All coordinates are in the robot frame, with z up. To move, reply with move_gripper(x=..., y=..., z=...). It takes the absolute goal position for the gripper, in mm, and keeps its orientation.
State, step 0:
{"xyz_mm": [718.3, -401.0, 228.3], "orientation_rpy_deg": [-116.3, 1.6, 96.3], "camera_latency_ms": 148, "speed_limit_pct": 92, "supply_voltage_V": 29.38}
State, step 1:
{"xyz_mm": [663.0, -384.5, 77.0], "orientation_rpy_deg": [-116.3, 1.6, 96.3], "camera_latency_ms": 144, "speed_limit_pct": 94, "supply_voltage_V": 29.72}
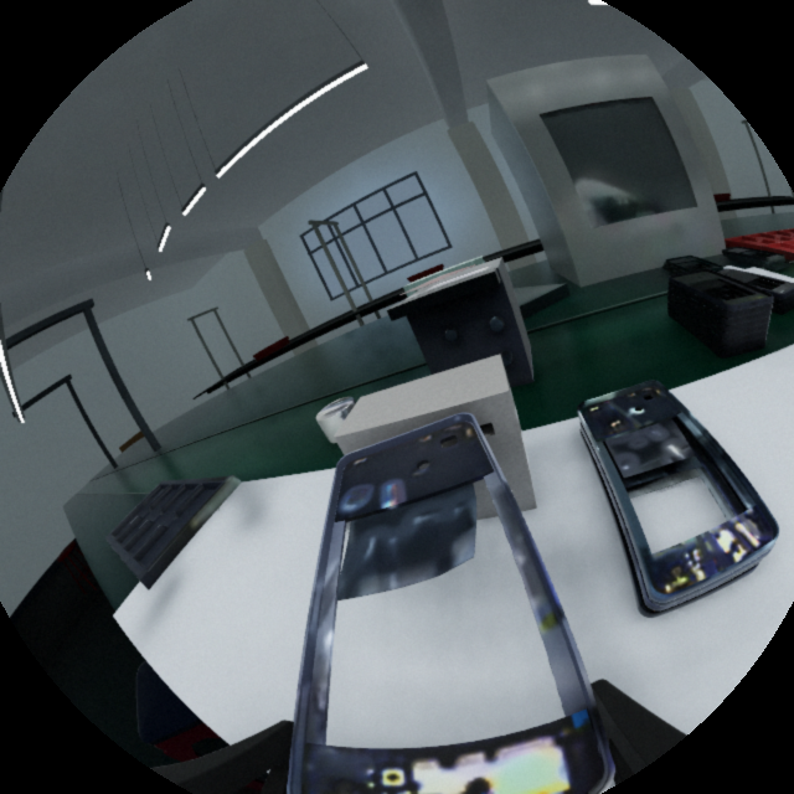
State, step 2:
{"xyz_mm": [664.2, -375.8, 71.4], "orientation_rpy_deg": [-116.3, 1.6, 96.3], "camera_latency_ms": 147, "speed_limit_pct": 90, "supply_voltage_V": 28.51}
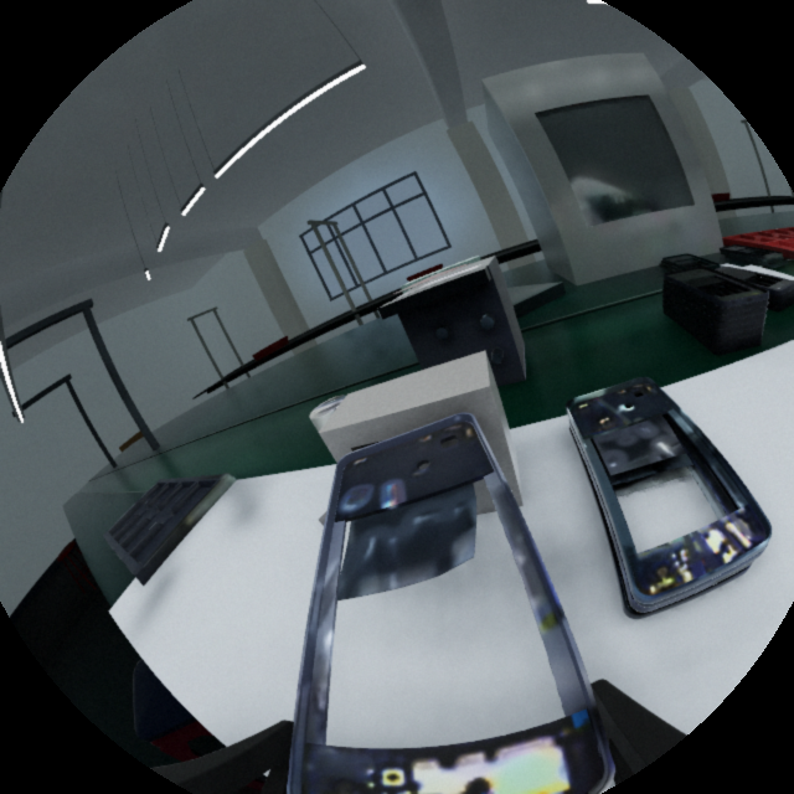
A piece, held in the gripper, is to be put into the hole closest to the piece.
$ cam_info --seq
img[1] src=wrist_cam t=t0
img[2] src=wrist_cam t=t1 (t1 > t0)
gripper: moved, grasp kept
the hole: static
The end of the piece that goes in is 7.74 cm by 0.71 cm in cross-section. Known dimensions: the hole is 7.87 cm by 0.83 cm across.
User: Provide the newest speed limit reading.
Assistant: 90%
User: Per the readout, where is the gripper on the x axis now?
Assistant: 664.2 mm
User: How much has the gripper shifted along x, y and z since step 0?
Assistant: [-54.1, 25.2, -156.9]
